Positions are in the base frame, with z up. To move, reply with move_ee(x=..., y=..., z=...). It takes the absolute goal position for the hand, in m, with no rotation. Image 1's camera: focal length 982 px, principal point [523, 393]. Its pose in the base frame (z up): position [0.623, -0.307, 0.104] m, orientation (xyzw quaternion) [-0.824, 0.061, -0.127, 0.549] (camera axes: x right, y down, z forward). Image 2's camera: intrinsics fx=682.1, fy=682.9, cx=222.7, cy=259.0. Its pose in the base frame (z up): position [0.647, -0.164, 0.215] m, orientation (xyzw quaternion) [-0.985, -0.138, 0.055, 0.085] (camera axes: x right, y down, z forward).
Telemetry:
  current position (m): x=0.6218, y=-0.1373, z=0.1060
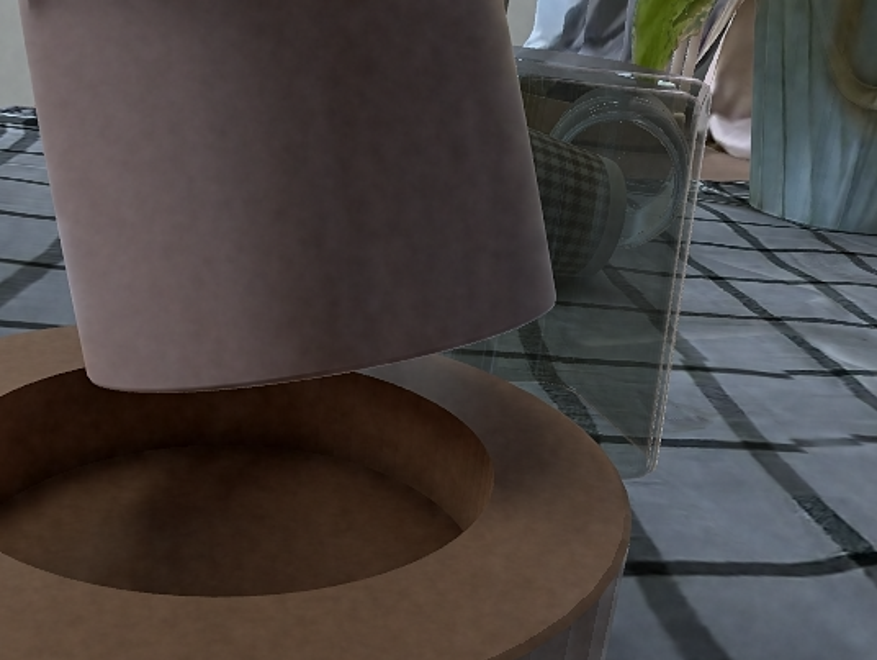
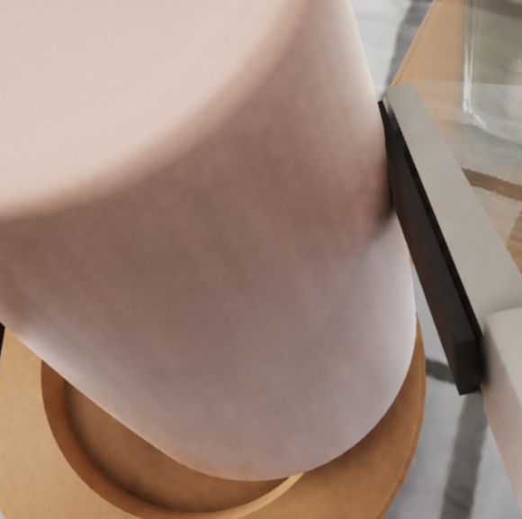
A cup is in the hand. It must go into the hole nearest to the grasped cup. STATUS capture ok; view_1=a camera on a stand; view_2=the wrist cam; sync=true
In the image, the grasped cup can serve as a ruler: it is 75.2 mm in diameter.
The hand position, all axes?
x=0.6218, y=-0.1373, z=0.1060
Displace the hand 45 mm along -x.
move_ee(x=0.5768, y=-0.1373, z=0.1060)
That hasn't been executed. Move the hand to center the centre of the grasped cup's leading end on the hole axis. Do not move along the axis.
move_ee(x=0.6075, y=-0.1528, z=0.1060)
